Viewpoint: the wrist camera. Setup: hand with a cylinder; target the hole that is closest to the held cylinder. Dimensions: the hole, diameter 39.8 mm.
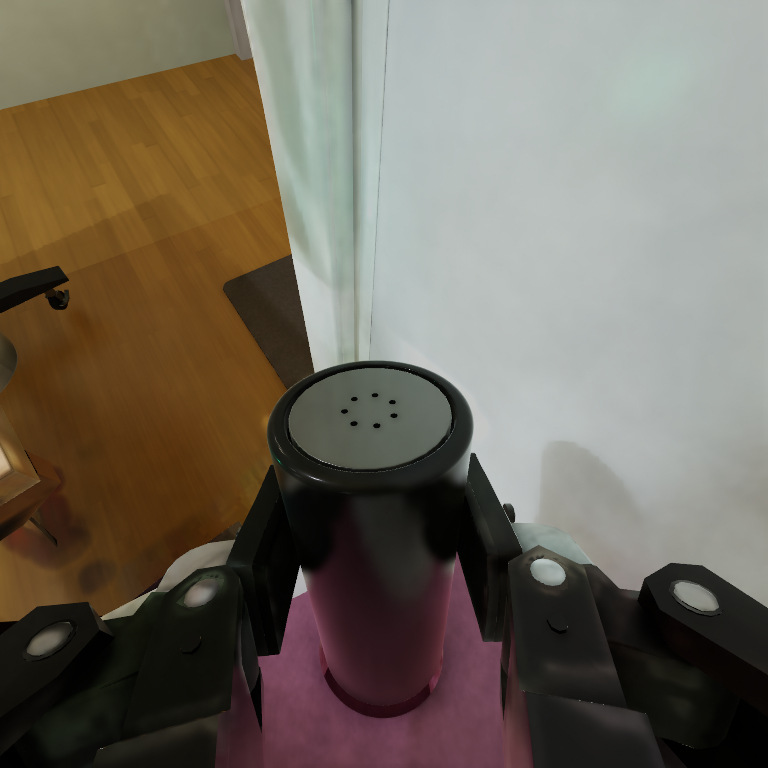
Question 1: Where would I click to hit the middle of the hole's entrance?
(381, 643)
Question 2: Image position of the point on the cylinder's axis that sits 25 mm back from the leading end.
(380, 591)
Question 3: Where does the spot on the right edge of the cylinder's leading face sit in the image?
(443, 641)
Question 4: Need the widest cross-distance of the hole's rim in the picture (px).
132
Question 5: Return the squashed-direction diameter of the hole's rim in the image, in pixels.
123
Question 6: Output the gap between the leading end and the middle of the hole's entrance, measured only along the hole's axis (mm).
5
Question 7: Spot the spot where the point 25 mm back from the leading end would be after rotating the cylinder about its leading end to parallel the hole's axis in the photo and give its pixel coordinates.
(388, 585)
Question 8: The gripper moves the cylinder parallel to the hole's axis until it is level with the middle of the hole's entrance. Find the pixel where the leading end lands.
(382, 641)
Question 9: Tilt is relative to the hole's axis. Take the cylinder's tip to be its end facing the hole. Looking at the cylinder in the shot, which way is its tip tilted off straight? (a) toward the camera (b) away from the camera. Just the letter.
b
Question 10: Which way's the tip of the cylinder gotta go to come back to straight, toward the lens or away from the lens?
Toward
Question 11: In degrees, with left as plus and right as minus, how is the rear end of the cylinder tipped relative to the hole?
+5°
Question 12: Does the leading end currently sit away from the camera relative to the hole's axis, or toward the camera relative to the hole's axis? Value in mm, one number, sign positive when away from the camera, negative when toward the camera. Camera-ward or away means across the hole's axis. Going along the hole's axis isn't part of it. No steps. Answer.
+1
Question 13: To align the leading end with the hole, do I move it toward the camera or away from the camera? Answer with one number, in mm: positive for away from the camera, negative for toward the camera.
-1
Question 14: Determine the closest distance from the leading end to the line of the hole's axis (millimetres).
1
